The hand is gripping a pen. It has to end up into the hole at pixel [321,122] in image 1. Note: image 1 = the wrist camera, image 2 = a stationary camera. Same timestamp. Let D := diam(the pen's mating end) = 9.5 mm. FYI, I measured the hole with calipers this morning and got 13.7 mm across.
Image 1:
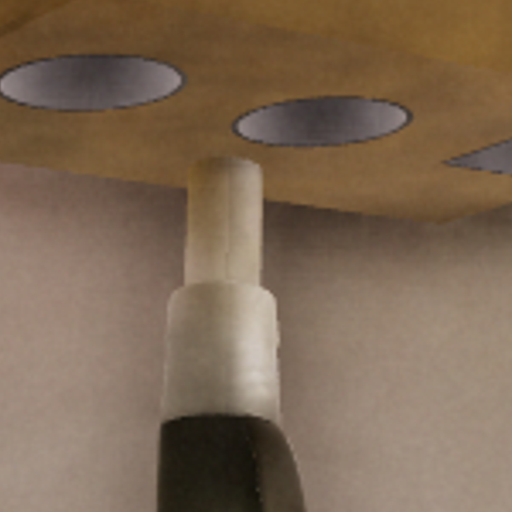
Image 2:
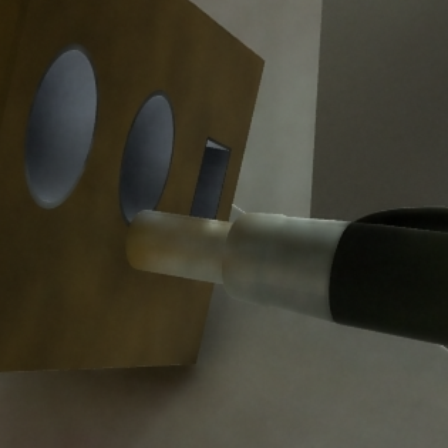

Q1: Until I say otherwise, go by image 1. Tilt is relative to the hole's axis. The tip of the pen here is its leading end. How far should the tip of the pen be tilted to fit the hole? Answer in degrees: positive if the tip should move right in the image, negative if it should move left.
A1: -3°

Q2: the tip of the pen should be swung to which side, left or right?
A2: left
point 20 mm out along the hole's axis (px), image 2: [332, 198]
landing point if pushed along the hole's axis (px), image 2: [118, 234]
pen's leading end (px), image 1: [225, 167]
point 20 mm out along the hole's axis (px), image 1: [336, 366]
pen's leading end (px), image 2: [138, 239]
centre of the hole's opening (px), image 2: [148, 160]
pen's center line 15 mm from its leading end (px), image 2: [275, 261]

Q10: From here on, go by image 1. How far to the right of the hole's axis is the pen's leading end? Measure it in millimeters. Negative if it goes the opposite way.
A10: -8

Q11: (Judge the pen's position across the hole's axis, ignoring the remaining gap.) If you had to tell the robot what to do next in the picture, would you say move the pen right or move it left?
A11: I'd say move it right.

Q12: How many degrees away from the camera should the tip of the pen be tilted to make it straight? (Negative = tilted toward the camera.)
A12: -7°

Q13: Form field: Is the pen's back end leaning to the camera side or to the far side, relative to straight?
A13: The back end leans 7° to the camera side.
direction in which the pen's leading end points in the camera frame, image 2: [-0.89, -0.15, 0.44]
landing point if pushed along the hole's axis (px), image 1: [223, 141]

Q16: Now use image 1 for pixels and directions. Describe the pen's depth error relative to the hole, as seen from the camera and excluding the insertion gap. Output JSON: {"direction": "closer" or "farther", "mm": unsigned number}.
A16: {"direction": "farther", "mm": 4}

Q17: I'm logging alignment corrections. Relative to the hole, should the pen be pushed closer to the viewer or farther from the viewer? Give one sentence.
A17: It should be pushed closer to the viewer.
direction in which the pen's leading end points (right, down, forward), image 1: [0.02, -0.94, 0.35]

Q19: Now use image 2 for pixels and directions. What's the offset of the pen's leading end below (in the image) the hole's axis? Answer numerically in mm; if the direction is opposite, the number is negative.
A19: 8

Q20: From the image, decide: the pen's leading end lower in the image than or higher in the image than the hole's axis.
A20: lower
